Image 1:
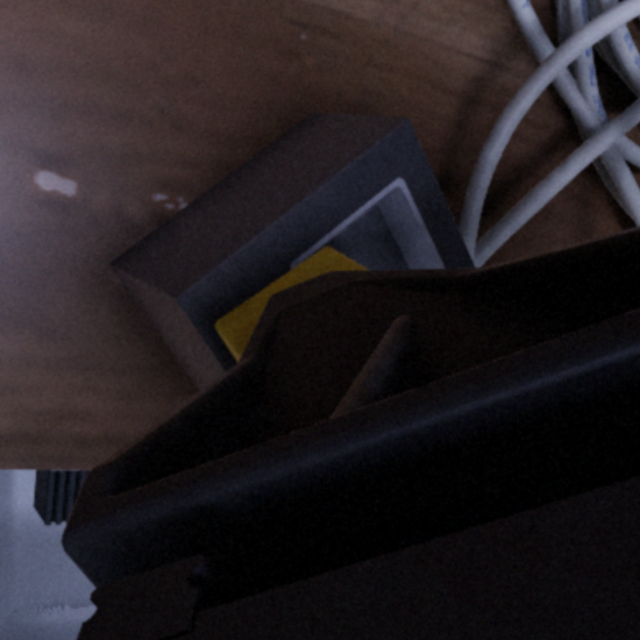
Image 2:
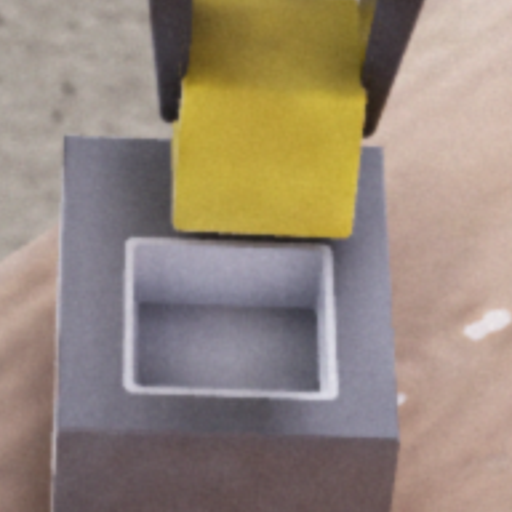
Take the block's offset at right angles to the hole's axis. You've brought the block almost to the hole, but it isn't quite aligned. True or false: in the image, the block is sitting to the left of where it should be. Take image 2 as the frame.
False
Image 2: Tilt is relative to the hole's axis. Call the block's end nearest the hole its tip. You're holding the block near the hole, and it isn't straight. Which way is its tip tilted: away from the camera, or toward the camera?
toward
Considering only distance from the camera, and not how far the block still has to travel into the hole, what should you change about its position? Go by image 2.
Move it closer to the camera
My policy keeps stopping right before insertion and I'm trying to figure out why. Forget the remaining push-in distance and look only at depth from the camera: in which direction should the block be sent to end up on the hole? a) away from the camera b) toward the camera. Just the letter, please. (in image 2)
b
